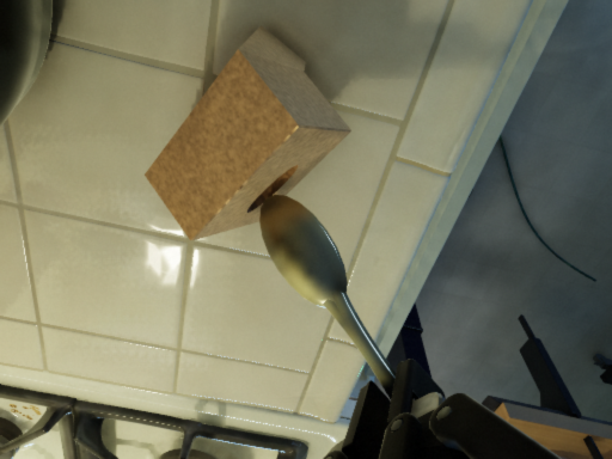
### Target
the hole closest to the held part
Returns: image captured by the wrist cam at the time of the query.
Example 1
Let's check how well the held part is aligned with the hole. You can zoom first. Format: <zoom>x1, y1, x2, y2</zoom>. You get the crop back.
<zoom>150, 100, 500, 450</zoom>
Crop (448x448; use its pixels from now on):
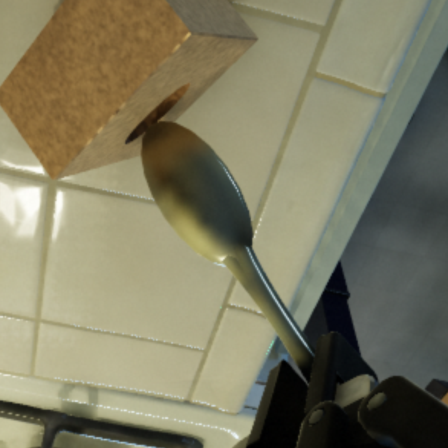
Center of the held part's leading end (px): (148, 126)
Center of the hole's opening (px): (156, 114)
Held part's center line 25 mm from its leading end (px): (186, 181)
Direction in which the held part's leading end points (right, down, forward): [-0.55, -0.80, 0.24]
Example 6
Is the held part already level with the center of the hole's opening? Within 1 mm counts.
Yes
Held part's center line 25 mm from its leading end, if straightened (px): (189, 180)
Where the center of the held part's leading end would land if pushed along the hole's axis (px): (148, 125)
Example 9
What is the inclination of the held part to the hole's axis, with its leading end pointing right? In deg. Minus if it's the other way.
2.5
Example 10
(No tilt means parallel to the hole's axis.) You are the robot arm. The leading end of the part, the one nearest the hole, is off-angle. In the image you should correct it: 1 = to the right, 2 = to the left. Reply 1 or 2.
2
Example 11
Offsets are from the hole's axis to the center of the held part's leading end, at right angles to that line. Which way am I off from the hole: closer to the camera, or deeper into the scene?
Deeper into the scene.
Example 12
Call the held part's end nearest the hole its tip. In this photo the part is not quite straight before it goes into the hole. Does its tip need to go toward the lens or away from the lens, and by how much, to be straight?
Toward the lens, 5.2°
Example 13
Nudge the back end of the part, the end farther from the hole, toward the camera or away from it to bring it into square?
Away from it
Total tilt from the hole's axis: 5.8°
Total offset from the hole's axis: 7.4 mm
